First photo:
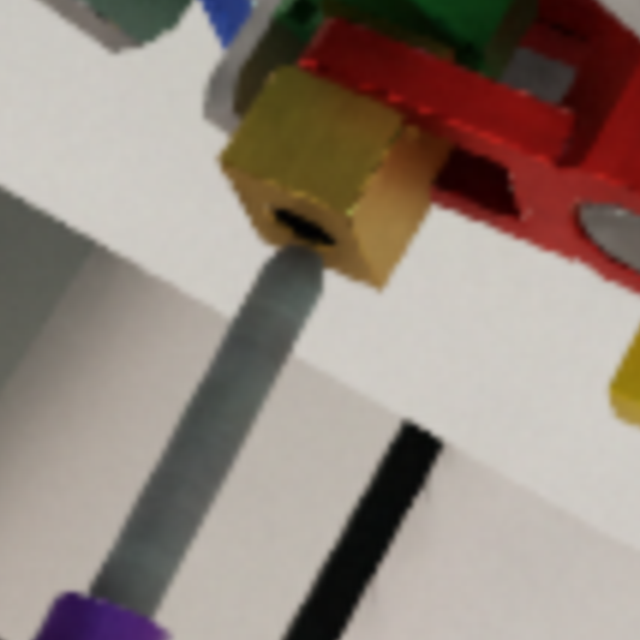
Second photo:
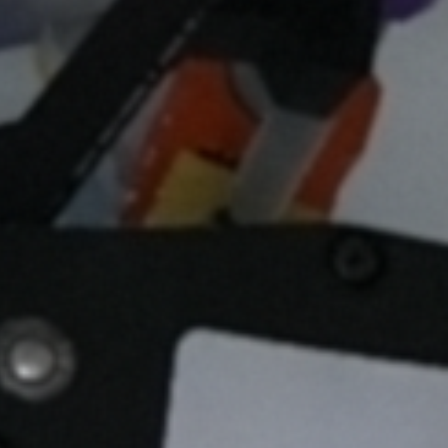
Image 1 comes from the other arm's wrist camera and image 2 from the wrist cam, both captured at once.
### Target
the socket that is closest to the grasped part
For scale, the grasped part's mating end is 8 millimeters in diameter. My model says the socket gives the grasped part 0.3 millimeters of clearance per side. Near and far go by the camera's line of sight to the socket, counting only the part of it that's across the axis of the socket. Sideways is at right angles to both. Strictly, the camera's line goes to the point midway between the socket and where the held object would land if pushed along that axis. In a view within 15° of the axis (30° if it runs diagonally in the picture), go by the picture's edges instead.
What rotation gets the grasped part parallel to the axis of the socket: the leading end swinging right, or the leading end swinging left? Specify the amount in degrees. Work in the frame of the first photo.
right, 3 deg
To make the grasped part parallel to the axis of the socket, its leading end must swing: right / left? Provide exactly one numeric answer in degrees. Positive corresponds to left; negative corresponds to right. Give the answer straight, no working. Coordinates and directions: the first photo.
-3
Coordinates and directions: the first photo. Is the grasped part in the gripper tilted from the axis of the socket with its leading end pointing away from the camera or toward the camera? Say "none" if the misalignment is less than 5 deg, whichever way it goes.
none
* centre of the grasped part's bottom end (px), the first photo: (306, 252)
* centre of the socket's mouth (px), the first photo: (302, 228)
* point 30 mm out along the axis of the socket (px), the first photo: (184, 423)
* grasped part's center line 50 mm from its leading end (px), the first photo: (124, 597)
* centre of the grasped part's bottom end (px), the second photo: (247, 213)
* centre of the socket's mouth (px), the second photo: (237, 233)
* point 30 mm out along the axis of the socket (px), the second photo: (304, 127)
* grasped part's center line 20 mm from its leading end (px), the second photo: (291, 135)
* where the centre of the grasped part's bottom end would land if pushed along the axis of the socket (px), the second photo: (242, 222)
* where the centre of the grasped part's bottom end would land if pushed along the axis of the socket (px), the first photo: (317, 234)
